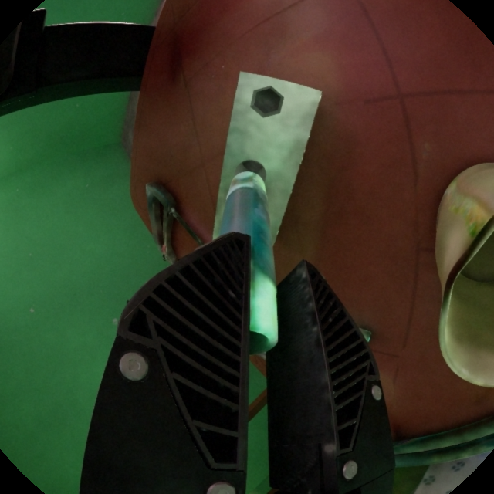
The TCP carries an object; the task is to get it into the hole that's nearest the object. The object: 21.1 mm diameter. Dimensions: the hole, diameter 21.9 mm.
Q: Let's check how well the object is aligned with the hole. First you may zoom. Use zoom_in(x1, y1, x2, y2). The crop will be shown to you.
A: zoom_in(170, 140, 300, 270)
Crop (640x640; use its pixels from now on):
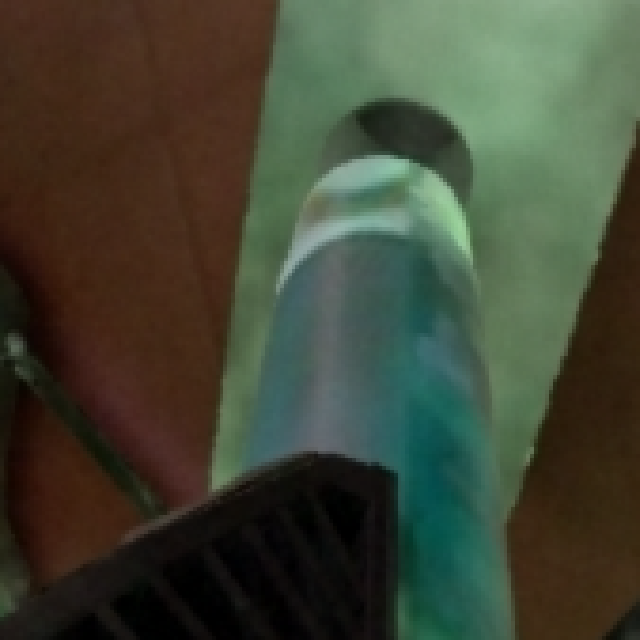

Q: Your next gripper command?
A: Swing the object's tail end 4 deg left, pivoting on its leading end. Shift the object 2 mm farther from the camera. Then slide it straight in.
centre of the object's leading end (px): [382, 231]
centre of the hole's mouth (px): [395, 172]
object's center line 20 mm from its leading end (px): [378, 313]
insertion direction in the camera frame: [0.09, -0.63, 0.77]
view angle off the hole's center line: 21 deg
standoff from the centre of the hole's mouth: 27 mm
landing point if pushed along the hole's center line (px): [398, 157]
